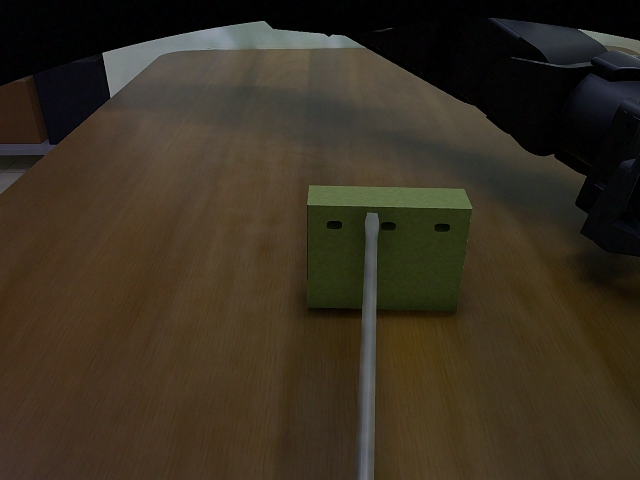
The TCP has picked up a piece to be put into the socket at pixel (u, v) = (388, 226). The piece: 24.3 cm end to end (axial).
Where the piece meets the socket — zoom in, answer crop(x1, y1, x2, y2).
crop(300, 160, 400, 260)
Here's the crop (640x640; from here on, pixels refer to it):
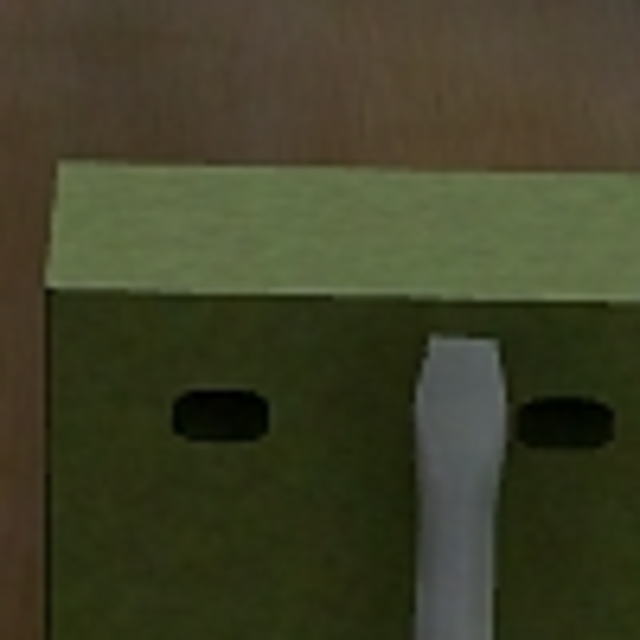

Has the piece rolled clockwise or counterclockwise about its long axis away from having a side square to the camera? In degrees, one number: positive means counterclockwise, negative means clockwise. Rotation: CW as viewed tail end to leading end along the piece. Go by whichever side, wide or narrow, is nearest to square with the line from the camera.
-3

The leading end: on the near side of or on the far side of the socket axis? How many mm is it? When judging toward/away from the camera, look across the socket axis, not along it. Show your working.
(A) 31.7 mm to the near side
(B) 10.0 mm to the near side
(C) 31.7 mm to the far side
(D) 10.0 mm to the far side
Leading end at (462, 342), socket at (564, 424)
Gap along the axis ≈ 4.6 mm
Pushed straight in, it lands at (459, 313)
Its miss has a component of 124.6 px to the near side
Scale that way ≈ 12.42 px/mm
Offset = 124.6 / 12.42 = 10.0 mm
Answer: B

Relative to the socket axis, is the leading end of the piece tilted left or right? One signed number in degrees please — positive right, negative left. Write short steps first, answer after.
Leading end at (462, 342)
30 mm back along its center line: (454, 558)
If it were straight, that would be at (485, 554)
The difference has a component of 30.9 px left
At about 15.87 px/mm, that's 30.9 / 15.87 = 1.9 mm
Its tail end leans asin(1.9 / 30) = 4° that way, so its leading end points right
Answer: +4

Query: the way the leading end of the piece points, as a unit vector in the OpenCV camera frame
[0.09, -0.49, 0.86]
